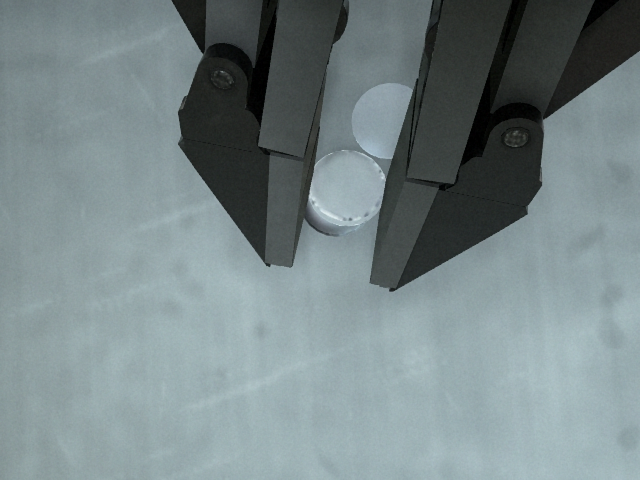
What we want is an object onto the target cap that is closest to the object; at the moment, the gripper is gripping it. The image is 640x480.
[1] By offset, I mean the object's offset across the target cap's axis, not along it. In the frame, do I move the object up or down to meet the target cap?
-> down

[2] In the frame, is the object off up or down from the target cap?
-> up

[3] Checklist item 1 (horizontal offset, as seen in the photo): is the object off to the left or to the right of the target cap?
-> Right

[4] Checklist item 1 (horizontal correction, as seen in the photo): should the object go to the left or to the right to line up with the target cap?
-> Left

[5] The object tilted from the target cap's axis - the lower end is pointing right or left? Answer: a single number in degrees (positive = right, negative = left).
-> -2.1

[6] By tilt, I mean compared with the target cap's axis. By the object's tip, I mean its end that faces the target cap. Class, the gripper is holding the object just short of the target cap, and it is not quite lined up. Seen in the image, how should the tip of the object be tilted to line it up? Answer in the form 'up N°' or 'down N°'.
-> up 12.0°

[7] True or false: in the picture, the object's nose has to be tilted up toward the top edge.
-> True

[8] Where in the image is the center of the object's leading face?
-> (346, 189)

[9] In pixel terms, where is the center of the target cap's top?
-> (336, 198)

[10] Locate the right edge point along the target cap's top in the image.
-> (375, 197)

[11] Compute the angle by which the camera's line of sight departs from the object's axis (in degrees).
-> 22.1

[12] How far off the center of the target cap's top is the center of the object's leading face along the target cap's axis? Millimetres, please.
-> Unclear when looking along the axis: roughly 0 to 9 mm. A look from the side would help.

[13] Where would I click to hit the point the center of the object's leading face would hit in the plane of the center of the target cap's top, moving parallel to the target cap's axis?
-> (346, 192)

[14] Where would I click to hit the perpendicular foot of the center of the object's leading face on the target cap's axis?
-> (336, 195)

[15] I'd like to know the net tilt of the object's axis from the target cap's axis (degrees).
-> 12.2
